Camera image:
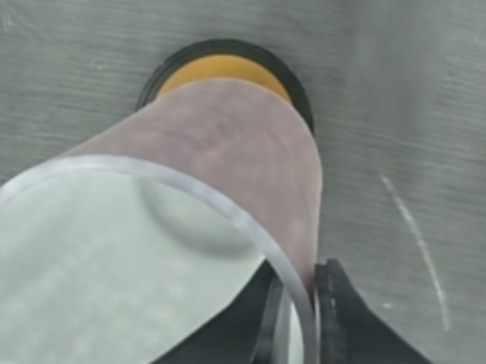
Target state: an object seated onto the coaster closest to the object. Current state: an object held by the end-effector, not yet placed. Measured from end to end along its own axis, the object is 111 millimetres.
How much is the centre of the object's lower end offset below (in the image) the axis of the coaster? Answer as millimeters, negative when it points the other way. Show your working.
Leading end at (227, 167), coaster at (220, 131)
Gap along the axis ≈ 58.4 mm
Pushed straight on, it lands at (255, 152)
Its miss has a component of 21.6 px toward the bottom of the picture
Scale that way ≈ 2.22 px/mm
Offset = 21.6 / 2.22 = 9.7 mm
Final answer: 9.7
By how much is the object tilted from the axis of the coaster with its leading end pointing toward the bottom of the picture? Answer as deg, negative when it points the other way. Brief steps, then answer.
Leading end at (227, 167)
50 mm back along its center line: (192, 225)
If it were straight, that would be at (189, 188)
The difference has a component of 37.9 px toward the bottom of the picture
At about 3.39 px/mm, that's 37.9 / 3.39 = 11.2 mm
Its tail end leans asin(11.2 / 50) = 13° that way, so its leading end points toward the top of the picture
Final answer: -13
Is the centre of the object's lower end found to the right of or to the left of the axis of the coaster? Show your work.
Leading end at (227, 167), coaster at (220, 131)
Gap along the axis ≈ 58.4 mm
Pushed straight on, it lands at (255, 152)
Its miss has a component of 34.2 px to the right
Scale that way ≈ 2.19 px/mm
Offset = 34.2 / 2.19 = 15.6 mm
Final answer: Right
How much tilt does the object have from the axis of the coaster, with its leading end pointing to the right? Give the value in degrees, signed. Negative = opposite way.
0
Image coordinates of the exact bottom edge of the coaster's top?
(222, 222)
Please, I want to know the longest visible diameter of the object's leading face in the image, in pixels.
184
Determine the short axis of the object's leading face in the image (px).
169
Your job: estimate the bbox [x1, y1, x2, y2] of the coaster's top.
[133, 37, 313, 221]
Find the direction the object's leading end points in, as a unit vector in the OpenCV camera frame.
[0.11, -0.47, 0.87]
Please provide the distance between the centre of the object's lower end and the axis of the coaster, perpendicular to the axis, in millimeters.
18.4
